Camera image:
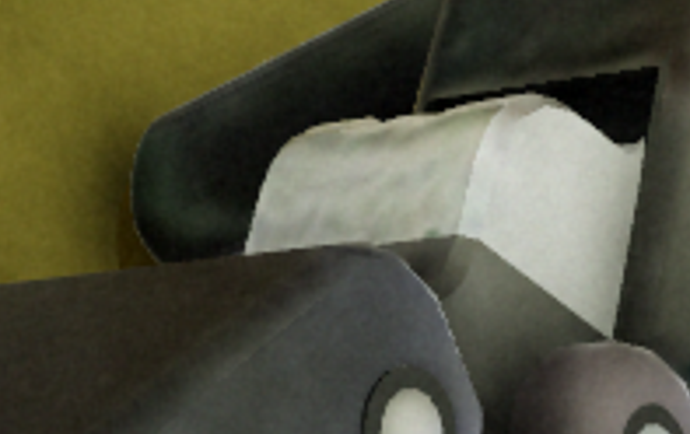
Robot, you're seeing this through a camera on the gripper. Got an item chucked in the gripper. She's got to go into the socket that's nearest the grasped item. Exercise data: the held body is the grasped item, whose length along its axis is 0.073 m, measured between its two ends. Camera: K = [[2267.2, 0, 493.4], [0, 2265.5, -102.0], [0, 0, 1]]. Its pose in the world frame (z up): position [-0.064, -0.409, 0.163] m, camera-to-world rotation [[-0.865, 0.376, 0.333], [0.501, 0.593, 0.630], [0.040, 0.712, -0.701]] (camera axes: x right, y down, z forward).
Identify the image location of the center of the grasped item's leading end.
x=166, y=204
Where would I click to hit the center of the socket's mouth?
x=183, y=259
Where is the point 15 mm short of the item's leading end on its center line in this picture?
x=324, y=124
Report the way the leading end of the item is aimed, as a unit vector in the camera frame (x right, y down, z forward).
[-0.79, 0.43, 0.43]
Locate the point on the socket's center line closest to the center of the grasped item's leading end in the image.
x=194, y=253
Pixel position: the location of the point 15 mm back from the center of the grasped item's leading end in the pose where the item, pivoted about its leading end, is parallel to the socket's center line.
x=318, y=115
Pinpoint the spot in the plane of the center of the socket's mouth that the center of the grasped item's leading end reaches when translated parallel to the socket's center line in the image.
x=156, y=210
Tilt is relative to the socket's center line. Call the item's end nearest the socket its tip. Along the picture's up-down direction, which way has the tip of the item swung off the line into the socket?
Upward
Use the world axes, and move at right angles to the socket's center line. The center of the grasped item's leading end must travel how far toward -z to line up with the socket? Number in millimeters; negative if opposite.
-3
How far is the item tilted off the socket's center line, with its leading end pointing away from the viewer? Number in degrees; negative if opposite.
-0.4
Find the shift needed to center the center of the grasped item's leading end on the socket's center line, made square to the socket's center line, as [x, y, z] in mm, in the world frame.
[-0.5, 2.9, 2.7]
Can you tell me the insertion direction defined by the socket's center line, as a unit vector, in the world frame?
[0.99, 0.17, 0.00]
